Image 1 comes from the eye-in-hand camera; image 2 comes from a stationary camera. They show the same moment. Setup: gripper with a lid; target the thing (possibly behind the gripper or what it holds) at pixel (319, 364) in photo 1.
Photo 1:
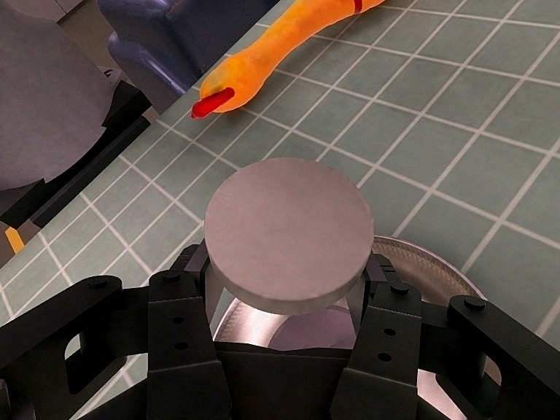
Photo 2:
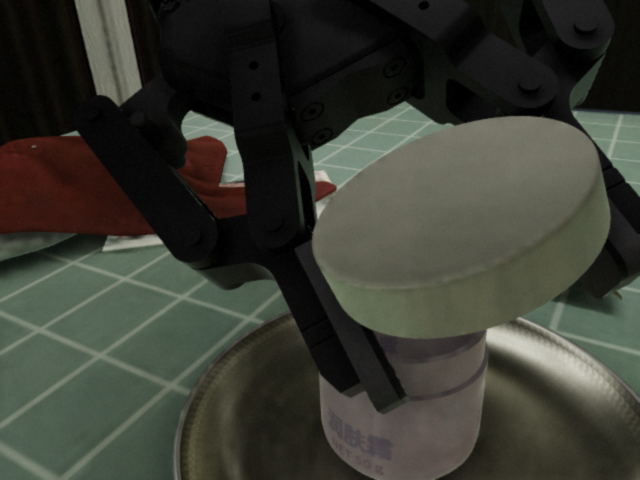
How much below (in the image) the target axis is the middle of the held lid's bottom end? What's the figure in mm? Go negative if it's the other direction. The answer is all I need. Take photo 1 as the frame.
-31

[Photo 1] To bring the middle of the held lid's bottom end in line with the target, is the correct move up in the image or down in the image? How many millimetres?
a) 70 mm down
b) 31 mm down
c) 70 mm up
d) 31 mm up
b

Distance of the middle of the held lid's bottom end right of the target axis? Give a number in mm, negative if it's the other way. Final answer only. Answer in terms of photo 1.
3
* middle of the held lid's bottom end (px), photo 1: (288, 238)
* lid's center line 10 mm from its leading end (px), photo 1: (289, 222)
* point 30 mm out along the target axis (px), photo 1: (289, 338)
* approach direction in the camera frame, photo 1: [0.38, 0.55, 0.75]
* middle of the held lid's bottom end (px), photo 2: (458, 237)
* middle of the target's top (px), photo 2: (402, 309)
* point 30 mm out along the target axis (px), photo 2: (405, 209)
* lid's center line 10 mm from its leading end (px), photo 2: (442, 195)
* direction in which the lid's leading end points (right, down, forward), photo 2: [0.42, 0.77, 0.47]
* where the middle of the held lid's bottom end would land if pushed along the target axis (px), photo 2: (446, 385)
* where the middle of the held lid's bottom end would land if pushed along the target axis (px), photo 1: (321, 284)

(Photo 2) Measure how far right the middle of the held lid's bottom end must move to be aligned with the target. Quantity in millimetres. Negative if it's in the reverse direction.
-12

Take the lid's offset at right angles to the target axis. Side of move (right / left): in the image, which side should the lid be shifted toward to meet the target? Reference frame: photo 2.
Left

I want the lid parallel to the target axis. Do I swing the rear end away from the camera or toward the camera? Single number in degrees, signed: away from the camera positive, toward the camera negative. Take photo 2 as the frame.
9

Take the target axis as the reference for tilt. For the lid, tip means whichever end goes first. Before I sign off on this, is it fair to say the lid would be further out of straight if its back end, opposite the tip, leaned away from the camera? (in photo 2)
No
